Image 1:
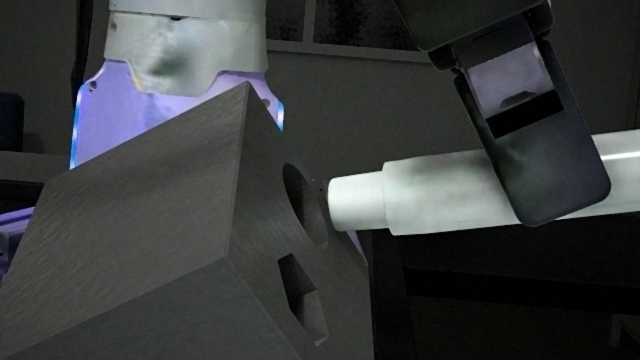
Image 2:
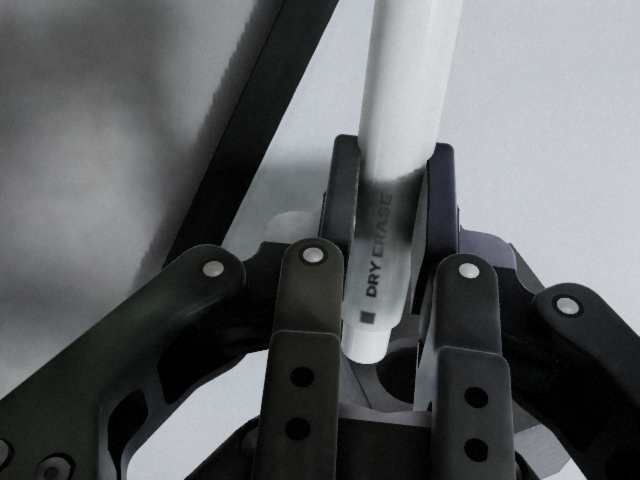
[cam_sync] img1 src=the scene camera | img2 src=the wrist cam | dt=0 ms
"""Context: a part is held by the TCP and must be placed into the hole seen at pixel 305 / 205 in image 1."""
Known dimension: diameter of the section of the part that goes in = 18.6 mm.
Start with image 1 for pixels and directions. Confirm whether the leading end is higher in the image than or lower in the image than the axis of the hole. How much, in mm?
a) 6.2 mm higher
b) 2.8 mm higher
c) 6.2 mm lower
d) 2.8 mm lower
d

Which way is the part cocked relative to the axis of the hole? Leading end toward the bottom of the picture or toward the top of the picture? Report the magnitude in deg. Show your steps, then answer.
Leading end at [333, 205]
50 mm back along its center line: [540, 181]
If it were straight, that would be at [521, 118]
The difference has a component of 64.9 px toward the bottom of the picture
At about 4.28 px/mm, that's 64.9 / 4.28 = 15.2 mm
Its rear end leans asin(15.2 / 50) = 18° that way, so its leading end points toward the top of the picture
=> 18° up

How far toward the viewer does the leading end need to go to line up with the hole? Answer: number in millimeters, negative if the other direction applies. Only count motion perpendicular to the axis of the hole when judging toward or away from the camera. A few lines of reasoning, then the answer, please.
Image 1: leading end at [333, 205], hole at [305, 205]
Image 2: leading end at [363, 350], hole at [413, 369]
Let g be the gap along the axis, d the offset away from image 1's camera, and s the offset downward in image 1
s ≈ 2.8 mm
In image 1 it looks 6.1 mm out along the axis: 0.96 g + 0.27 d = 6.1
In image 2 it looks -15.3 mm across the axis (right is positive): -0.97 d - 0.23 s = -15.3
Solving: g = 2.1 mm, d = 15.1 mm
=> 15.1

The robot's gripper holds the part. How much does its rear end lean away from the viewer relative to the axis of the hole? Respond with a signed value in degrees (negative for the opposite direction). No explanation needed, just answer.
1

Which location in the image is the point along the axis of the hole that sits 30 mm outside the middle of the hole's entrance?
[422, 151]

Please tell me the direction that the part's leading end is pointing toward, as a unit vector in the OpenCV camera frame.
[-0.97, 0.12, 0.23]

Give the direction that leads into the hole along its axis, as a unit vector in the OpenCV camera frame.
[-0.88, 0.41, 0.25]

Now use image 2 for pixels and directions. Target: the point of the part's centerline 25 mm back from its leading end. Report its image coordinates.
[374, 279]

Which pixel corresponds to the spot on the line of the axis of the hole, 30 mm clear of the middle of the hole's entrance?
[432, 309]

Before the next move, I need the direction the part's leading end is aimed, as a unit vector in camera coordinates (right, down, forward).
[-0.09, 0.85, 0.51]

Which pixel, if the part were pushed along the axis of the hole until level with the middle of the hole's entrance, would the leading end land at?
[362, 354]

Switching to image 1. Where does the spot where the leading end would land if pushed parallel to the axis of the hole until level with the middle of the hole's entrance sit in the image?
[325, 208]

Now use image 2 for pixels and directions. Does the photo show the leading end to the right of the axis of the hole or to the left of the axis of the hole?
Left

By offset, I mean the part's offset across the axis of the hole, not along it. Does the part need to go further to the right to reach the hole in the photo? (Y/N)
Y
